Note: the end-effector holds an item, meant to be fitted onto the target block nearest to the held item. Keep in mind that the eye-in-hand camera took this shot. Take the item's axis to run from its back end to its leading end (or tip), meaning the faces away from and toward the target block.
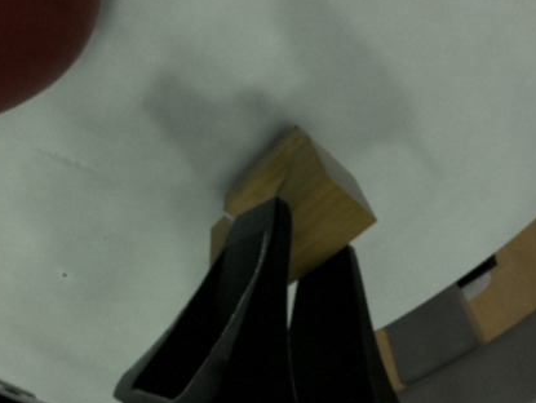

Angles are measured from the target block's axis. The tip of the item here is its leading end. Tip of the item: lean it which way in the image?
Right
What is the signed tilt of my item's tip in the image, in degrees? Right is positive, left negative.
-3°
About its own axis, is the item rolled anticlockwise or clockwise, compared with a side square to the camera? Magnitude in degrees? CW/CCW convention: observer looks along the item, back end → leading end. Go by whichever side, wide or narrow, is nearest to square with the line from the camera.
anticlockwise, 35°
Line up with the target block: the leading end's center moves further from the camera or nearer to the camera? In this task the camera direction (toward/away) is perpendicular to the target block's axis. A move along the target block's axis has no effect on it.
further
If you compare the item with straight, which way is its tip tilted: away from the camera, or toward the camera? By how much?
Toward the camera, 3 degrees
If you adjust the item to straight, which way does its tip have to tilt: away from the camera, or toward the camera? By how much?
Away from the camera, 3 degrees
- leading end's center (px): (280, 203)
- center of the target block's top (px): (278, 190)
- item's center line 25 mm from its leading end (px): (290, 246)
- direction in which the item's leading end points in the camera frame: [-0.08, -0.61, 0.79]
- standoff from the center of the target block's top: 29 mm
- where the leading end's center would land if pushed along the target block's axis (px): (276, 167)
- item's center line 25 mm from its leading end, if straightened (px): (285, 245)
